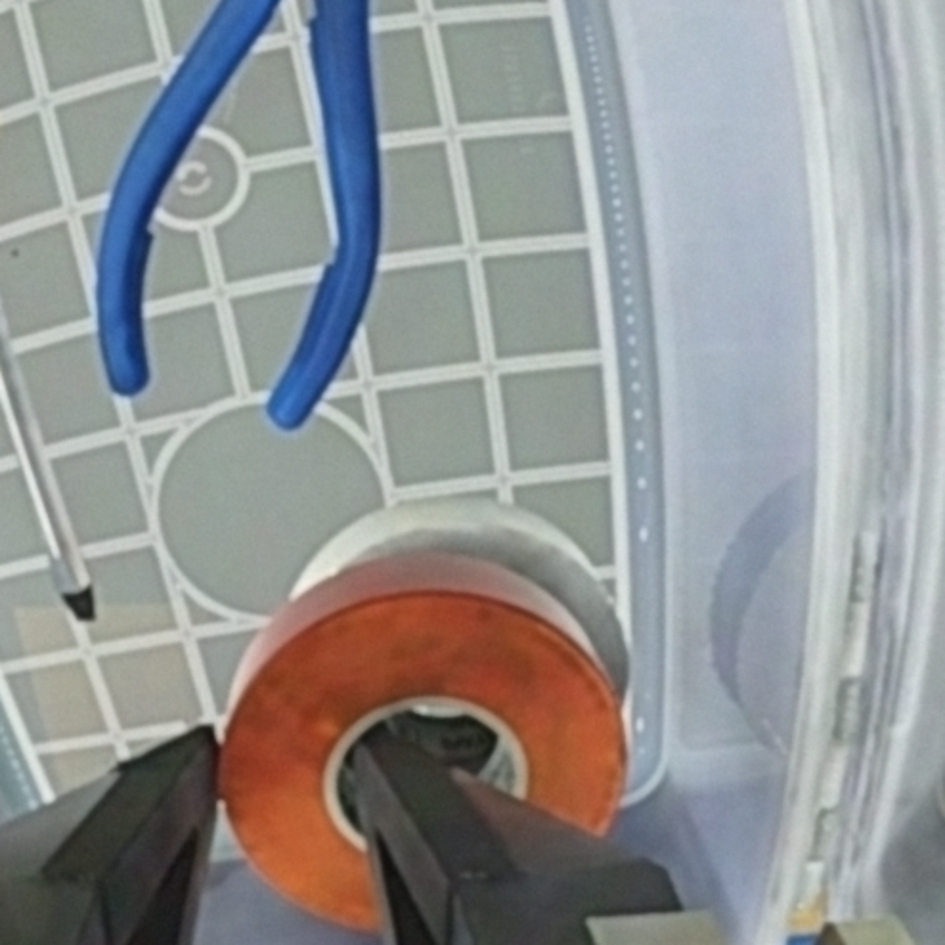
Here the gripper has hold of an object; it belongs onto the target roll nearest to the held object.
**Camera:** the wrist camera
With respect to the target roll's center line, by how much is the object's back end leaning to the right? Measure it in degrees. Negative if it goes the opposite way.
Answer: +1
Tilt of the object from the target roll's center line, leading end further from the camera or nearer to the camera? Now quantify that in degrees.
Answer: Further, 1 deg
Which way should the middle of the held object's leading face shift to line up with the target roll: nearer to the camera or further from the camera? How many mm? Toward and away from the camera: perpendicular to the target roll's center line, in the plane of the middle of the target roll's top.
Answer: Nearer, 0.3 mm
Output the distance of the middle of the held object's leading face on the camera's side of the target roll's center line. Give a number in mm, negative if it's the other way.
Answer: -0.3
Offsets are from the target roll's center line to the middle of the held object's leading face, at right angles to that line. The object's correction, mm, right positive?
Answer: 8.6 mm
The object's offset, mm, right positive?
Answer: -8.6 mm
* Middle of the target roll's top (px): (456, 693)
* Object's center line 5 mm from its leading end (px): (420, 745)
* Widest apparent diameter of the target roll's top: 359 px
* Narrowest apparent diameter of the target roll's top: 307 px
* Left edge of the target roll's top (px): (278, 722)
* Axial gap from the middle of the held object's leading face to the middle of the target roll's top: 11.3 mm
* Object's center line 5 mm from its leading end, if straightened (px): (420, 745)
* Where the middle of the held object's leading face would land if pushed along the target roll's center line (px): (415, 701)
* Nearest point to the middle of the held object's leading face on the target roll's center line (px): (462, 723)
